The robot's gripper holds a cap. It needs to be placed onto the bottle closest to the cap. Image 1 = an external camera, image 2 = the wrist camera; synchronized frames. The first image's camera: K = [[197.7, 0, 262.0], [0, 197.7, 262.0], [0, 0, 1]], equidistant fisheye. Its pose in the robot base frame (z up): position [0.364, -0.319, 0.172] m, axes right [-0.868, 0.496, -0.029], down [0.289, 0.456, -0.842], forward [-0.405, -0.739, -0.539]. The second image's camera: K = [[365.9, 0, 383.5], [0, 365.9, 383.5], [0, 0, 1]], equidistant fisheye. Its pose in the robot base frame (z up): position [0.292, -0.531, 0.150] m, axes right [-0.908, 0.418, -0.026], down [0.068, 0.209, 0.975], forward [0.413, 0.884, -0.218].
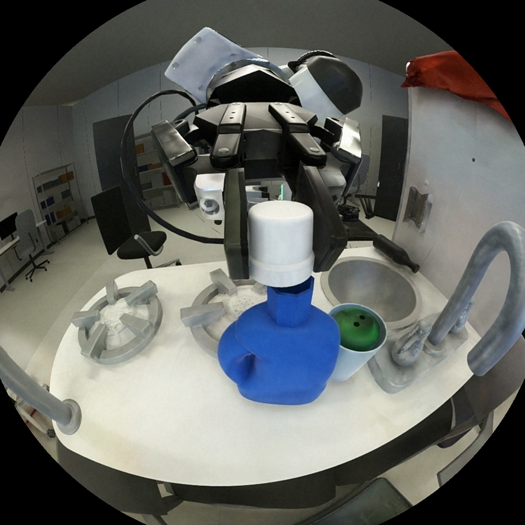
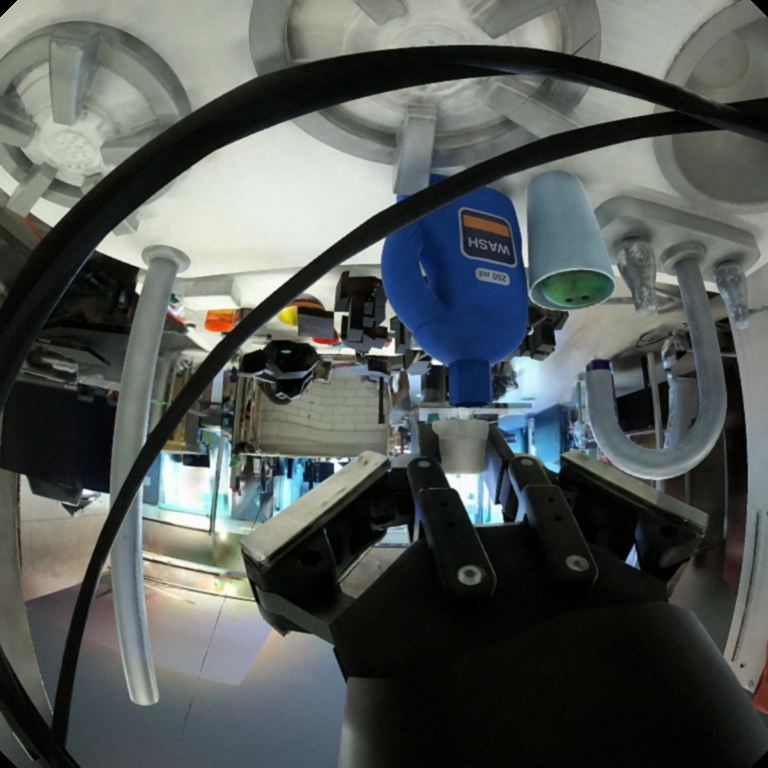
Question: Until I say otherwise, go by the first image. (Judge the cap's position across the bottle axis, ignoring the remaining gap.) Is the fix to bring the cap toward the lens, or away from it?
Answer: Away from the lens, 2 mm.
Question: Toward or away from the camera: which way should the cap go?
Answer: Away from the camera
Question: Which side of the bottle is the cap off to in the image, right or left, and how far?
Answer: Left, 5 mm
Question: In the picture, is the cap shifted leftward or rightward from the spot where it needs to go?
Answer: It's shifted leftward.
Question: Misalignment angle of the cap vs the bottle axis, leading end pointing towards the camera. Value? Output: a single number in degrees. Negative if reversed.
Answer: -1
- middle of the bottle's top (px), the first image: (291, 280)
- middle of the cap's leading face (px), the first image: (280, 266)
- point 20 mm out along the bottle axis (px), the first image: (294, 236)
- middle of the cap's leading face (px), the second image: (460, 422)
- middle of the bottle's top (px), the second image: (471, 404)
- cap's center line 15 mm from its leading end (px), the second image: (459, 455)
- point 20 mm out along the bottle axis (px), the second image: (471, 449)
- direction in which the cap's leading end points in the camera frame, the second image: [0.03, -0.98, 0.20]
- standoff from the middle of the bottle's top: 8 mm
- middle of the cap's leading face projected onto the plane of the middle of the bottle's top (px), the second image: (460, 404)
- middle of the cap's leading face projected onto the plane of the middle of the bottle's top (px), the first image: (279, 282)
